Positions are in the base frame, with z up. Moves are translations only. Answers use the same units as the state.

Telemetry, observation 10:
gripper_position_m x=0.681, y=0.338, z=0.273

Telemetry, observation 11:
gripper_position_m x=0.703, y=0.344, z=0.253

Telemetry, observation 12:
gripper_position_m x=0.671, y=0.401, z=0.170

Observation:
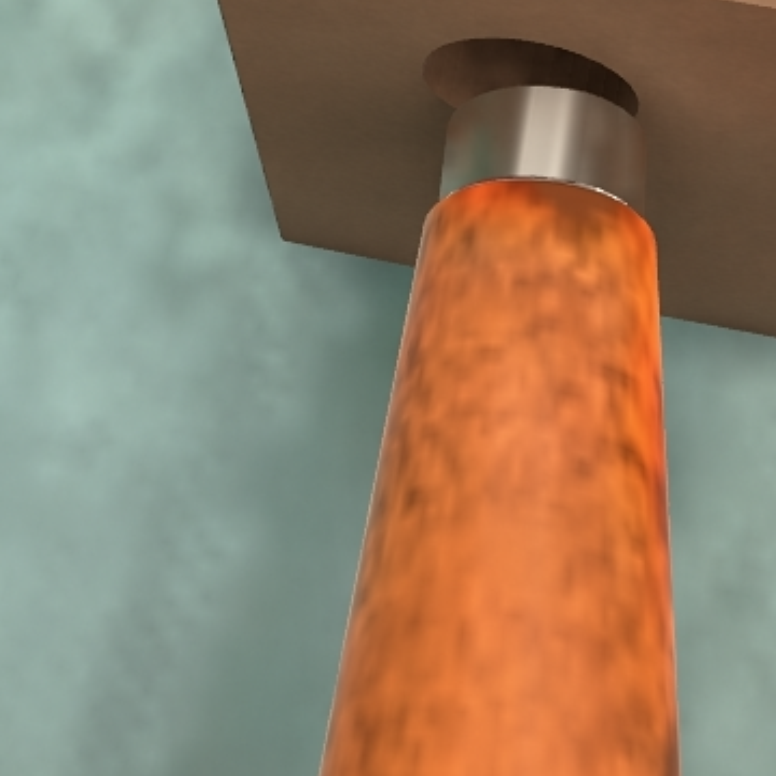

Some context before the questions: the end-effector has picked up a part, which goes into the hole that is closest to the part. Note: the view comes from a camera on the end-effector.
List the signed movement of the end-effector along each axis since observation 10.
x=-0.010, y=0.063, z=-0.103

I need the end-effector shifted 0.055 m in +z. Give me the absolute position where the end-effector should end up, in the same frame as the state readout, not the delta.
x=0.671, y=0.401, z=0.225
